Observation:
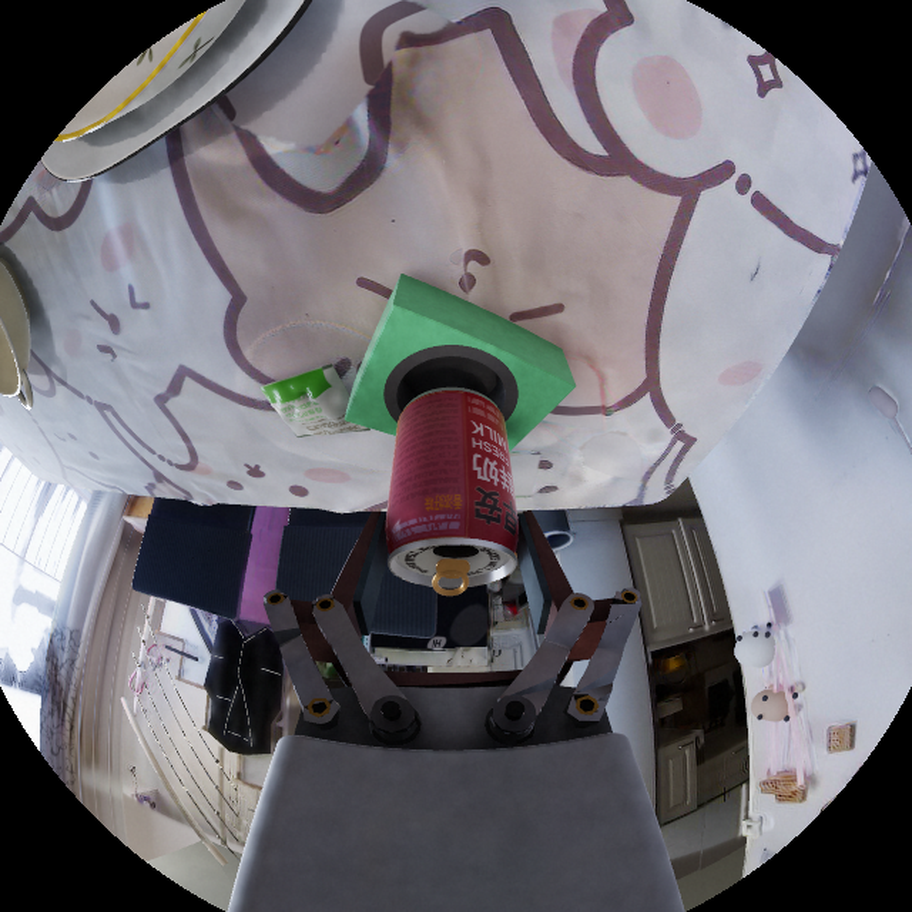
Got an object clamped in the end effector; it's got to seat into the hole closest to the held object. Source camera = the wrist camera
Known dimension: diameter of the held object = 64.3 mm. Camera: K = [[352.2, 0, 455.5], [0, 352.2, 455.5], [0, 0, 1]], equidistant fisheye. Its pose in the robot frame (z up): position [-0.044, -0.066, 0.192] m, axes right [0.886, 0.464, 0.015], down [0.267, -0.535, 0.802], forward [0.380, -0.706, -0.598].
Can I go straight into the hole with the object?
No. Move the object 10.1 mm toward the viewer. Then guide it straight in.
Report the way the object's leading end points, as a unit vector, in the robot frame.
[0.02, -0.03, -1.00]
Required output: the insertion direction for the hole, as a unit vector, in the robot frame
[0.00, 0.00, -1.00]
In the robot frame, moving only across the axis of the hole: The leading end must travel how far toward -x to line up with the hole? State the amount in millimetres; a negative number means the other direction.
4.7
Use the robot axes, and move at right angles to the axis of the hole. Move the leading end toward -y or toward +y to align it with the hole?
+y
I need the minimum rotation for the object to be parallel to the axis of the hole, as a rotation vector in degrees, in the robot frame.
[1, 1, 0]
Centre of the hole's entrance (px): (451, 399)
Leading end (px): (451, 426)
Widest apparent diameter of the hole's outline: 109 px
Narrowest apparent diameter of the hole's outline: 78 px
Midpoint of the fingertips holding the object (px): (452, 523)
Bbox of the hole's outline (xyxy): [396, 356, 505, 434]
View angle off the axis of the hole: 44.1°
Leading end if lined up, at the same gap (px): (451, 414)
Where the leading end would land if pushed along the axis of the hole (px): (451, 411)
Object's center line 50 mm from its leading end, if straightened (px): (452, 499)
